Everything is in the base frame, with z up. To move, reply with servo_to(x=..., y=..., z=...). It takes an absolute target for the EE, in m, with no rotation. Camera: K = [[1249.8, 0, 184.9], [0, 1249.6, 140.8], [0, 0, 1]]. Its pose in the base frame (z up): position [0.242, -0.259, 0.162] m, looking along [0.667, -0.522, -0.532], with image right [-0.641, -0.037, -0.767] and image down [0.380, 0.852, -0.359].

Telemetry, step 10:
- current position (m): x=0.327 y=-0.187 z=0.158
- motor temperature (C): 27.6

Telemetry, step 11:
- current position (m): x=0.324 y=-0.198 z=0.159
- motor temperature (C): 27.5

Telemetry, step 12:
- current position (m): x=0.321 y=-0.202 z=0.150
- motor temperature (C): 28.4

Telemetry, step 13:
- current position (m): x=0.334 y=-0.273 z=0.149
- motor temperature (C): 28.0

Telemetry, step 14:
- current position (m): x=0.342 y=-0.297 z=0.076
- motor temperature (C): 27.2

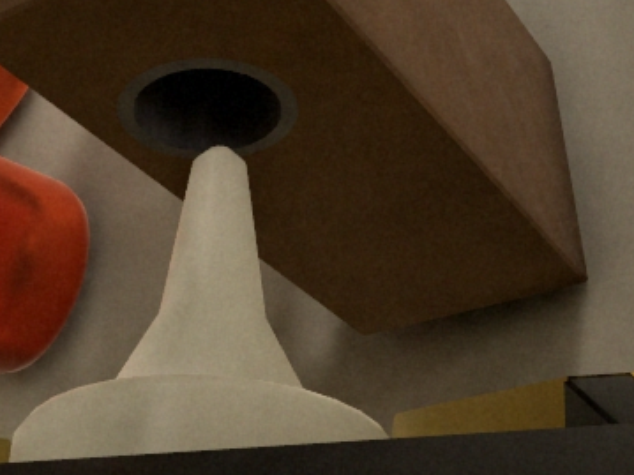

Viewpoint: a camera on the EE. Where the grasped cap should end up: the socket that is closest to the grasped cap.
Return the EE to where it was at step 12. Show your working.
Now at x=0.342 y=-0.297 z=0.076
Move by x=-0.021 y=0.095 z=0.074
x: 0.342 - 0.021 = 0.321
y: -0.297 + 0.095 = -0.202
z: 0.076 + 0.074 = 0.150
=> servo_to(x=0.321, y=-0.202, z=0.150)
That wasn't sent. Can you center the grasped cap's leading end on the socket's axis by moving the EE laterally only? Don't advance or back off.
servo_to(x=0.346, y=-0.297, z=0.075)
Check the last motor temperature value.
27.2 C
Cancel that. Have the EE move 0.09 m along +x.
servo_to(x=0.432, y=-0.297, z=0.076)
